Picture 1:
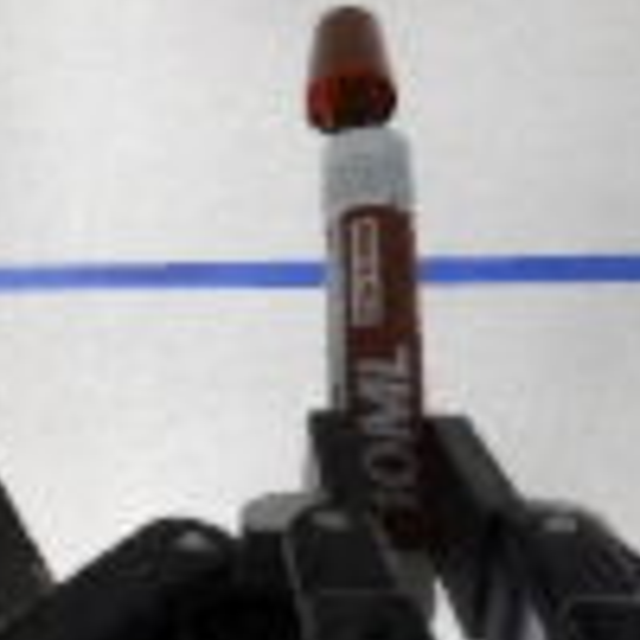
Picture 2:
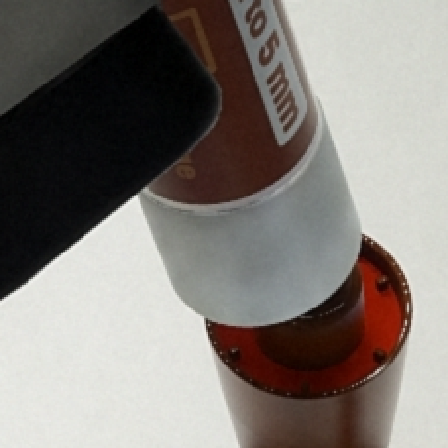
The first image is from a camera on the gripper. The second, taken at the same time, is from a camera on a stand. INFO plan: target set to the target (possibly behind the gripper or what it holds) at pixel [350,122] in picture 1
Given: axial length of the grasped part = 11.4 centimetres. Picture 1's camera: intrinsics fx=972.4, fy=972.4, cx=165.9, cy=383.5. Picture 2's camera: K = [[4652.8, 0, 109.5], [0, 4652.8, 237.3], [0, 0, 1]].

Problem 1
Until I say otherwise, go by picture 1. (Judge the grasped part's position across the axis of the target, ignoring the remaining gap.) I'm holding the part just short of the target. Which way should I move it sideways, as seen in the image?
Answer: Left.
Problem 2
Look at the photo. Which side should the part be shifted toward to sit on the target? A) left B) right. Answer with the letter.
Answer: A
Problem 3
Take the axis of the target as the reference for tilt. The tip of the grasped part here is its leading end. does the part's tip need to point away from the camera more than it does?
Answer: yes
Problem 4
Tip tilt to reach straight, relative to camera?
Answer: 14.1° away from the camera.
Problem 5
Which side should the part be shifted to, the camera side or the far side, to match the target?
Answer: The camera side, 2.5 mm.
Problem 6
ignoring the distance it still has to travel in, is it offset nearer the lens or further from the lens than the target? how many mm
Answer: further from the lens, 2.5 mm
